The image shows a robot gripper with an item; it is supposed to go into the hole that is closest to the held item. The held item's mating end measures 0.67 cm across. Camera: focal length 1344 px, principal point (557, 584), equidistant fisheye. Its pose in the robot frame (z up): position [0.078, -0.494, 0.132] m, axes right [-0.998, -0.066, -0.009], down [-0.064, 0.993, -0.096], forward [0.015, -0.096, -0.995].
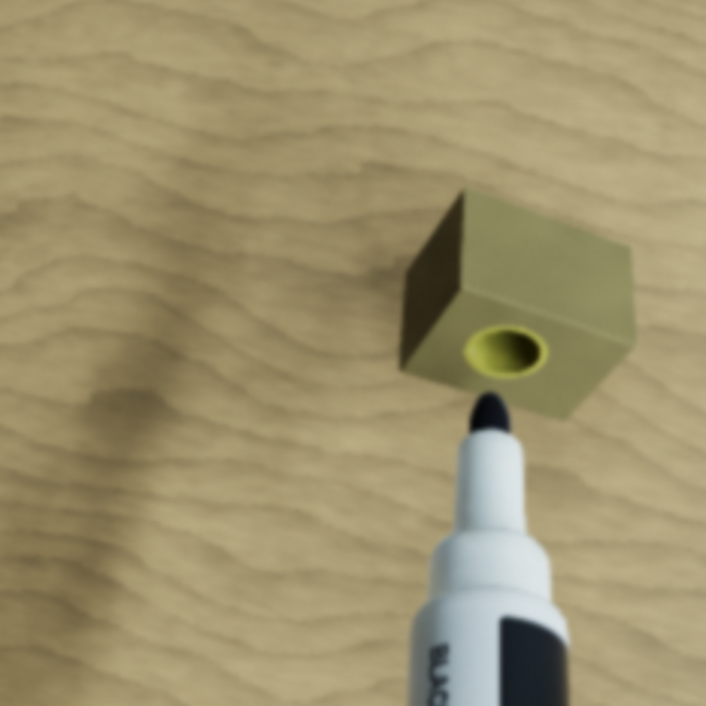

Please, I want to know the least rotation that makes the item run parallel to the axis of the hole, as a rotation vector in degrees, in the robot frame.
[-3, 0, -1]
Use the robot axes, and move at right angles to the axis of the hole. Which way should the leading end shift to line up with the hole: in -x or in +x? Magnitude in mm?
-x, 1.6 mm
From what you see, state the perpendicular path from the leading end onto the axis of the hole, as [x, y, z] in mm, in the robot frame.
[-1.6, 0.0, -0.3]
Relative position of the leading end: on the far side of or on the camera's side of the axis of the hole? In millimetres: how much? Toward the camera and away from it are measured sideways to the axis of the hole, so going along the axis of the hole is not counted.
camera's side, 0.3 mm
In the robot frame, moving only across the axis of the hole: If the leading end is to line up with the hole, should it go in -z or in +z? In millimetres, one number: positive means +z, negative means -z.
-0.3
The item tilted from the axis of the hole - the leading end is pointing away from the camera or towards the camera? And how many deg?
away, 3 degrees
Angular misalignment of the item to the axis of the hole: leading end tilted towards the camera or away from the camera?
away
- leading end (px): (490, 394)
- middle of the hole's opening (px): (505, 352)
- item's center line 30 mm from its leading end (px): (488, 647)
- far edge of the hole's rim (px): (505, 373)
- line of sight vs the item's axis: 50 degrees
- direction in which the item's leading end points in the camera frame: [-0.02, -0.85, 0.53]
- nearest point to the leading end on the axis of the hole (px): (505, 396)
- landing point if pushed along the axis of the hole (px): (491, 350)
